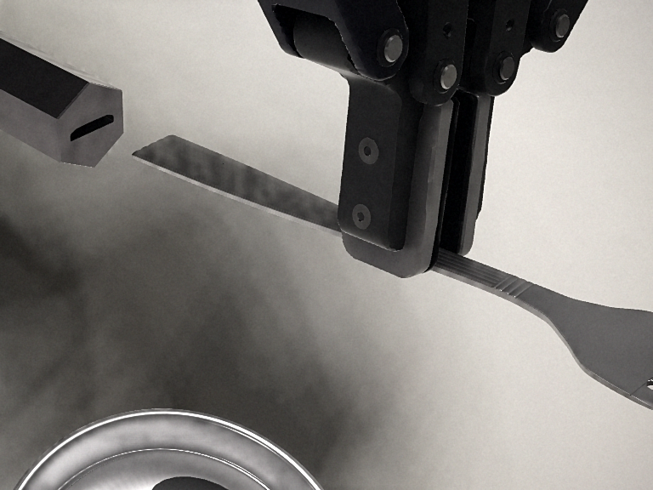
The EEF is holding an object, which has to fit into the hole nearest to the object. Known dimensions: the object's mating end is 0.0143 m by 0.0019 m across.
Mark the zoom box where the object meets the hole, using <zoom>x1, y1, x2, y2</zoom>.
<zoom>0, 40, 360, 400</zoom>
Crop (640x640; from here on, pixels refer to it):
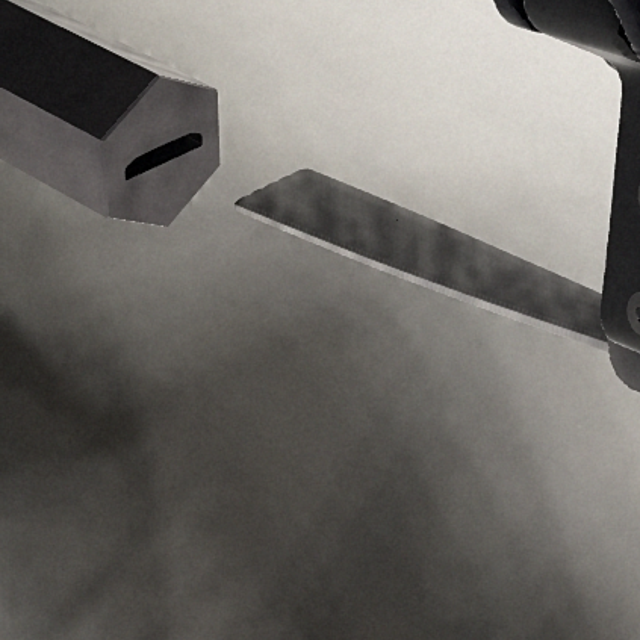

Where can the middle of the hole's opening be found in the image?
(164, 153)

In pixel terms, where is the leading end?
(268, 186)

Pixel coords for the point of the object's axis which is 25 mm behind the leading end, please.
(380, 233)

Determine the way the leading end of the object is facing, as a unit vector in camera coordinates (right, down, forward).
[-0.72, -0.31, 0.62]

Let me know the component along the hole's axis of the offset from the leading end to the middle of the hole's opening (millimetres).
21

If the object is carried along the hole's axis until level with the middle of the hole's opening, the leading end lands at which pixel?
(170, 136)

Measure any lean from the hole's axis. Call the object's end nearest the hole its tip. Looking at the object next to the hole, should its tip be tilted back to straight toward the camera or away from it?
Its tip should be tilted back toward the camera.

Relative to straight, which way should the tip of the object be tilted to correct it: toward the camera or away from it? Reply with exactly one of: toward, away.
toward

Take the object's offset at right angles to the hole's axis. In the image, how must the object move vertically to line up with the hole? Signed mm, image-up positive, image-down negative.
-3 mm

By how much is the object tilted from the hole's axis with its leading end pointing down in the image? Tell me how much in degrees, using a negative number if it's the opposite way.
+3

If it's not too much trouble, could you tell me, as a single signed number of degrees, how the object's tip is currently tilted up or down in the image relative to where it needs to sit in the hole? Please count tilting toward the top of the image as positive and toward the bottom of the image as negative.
-3°

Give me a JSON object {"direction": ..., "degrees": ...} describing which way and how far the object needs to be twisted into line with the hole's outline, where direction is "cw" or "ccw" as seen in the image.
{"direction": "cw", "degrees": 3}

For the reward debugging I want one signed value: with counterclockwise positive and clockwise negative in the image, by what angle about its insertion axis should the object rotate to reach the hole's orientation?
-3°
